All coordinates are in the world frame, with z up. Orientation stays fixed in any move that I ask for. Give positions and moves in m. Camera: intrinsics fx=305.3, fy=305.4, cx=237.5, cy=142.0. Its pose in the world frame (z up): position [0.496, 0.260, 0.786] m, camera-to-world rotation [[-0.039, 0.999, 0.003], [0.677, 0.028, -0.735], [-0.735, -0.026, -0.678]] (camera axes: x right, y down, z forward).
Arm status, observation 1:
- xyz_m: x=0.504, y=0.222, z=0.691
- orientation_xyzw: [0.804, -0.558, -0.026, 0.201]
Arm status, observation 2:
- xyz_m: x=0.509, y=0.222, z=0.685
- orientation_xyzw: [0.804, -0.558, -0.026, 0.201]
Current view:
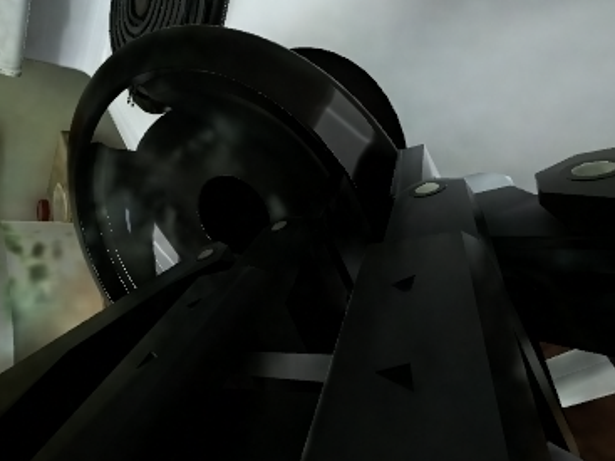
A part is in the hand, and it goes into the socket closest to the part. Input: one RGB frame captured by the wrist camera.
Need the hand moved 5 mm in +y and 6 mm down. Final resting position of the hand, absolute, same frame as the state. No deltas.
x=0.509, y=0.227, z=0.679
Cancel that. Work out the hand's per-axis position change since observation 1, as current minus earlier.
x=0.005, y=0.000, z=-0.006
